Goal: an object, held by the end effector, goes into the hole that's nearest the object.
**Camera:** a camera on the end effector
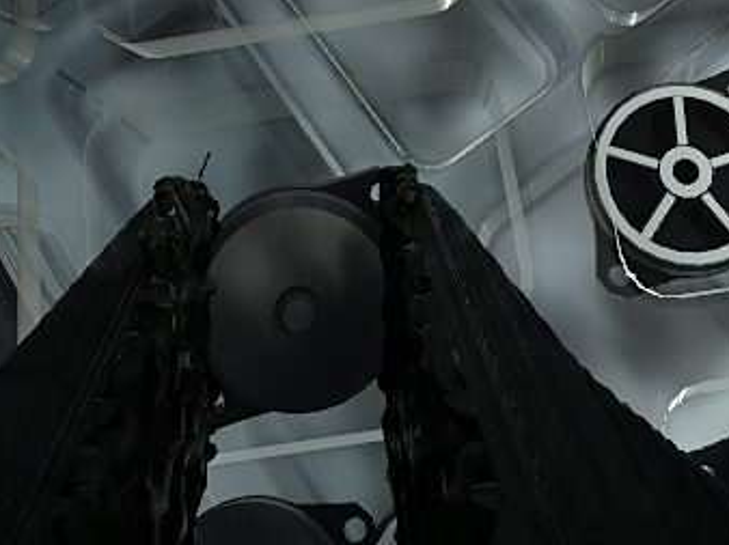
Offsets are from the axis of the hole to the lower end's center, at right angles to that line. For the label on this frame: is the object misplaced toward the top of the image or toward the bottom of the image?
Bottom

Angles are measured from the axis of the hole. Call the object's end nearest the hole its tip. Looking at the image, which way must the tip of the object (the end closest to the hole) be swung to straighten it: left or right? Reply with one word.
right

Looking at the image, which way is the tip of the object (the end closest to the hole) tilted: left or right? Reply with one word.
left

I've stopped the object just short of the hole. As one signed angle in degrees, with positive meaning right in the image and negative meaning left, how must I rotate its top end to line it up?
-9.0°

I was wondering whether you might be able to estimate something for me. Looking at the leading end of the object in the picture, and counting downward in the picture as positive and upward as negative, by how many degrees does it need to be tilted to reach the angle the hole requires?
+18.6°

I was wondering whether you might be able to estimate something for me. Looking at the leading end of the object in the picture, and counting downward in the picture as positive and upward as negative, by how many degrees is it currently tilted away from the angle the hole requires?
-18.6°

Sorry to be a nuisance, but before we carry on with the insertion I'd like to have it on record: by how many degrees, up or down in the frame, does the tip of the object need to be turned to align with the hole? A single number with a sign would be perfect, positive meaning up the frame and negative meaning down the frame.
-18.6°
